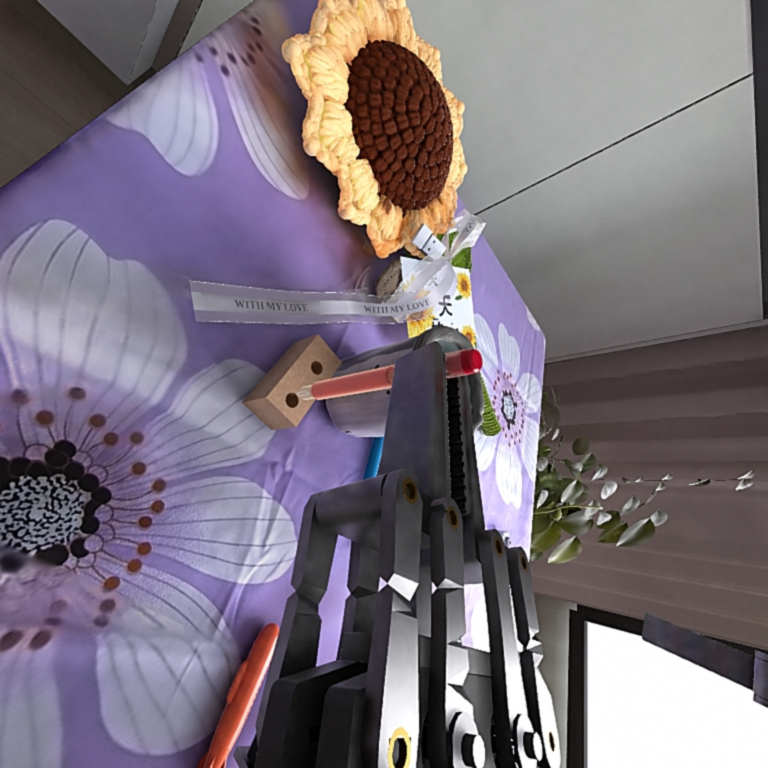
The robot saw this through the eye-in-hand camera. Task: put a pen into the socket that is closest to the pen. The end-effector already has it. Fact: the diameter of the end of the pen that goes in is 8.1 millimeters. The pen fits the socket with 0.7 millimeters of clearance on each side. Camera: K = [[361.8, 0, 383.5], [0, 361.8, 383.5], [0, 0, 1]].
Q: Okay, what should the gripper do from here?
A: Move the pen 3 mm down in the image and 2 mm toward the camera. Then push it straight in.

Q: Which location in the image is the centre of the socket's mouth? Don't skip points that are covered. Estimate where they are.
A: (292, 400)

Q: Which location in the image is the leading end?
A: (297, 394)

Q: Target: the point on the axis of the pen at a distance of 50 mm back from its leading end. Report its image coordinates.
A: (352, 383)

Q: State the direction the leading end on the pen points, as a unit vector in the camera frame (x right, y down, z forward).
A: [-0.73, 0.13, 0.67]

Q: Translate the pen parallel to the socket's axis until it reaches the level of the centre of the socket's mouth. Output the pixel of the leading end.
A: (293, 395)

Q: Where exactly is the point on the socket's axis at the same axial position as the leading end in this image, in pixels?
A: (296, 399)

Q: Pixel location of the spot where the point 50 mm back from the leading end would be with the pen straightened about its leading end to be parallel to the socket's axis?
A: (352, 382)
